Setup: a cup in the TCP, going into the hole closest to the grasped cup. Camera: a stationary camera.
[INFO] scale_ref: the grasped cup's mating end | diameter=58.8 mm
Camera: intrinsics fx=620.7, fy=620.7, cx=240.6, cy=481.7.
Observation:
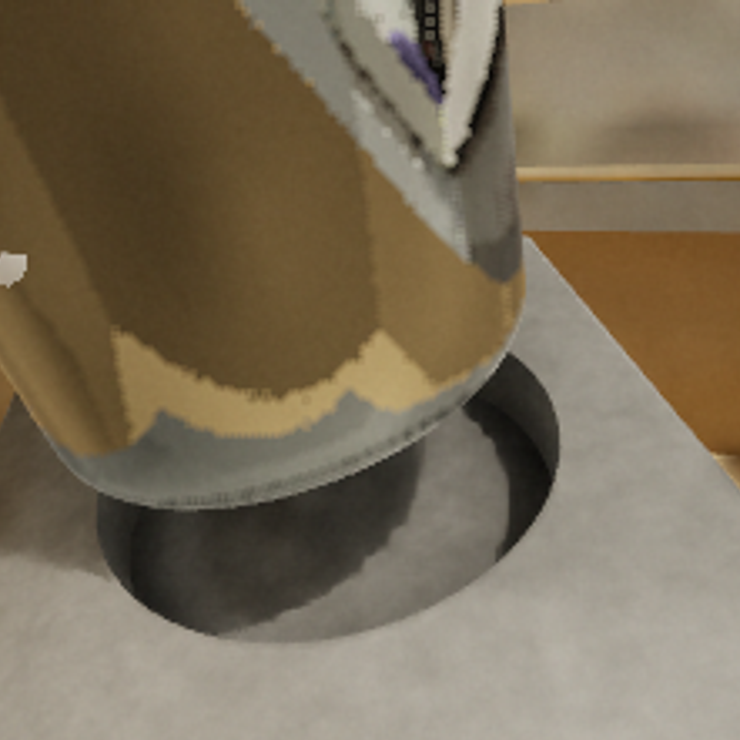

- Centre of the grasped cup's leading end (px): (287, 390)
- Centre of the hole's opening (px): (306, 442)
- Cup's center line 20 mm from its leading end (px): (234, 239)
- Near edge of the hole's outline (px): (362, 632)
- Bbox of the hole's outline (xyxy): [96, 317, 560, 641]
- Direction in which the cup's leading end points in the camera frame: [0.34, 0.78, 0.52]
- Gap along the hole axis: 6 mm
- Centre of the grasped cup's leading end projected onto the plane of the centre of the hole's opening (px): (297, 426)
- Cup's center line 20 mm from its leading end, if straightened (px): (243, 245)
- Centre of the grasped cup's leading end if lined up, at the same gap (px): (295, 405)
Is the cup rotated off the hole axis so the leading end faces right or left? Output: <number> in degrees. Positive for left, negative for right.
-3
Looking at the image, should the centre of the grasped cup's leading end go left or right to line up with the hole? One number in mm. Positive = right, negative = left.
0
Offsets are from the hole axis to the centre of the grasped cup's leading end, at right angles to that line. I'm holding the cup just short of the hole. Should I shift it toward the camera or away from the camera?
I should shift it toward the camera.
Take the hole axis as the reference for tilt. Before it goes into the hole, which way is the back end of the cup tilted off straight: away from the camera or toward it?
The back end is tilted 10° away from the camera.
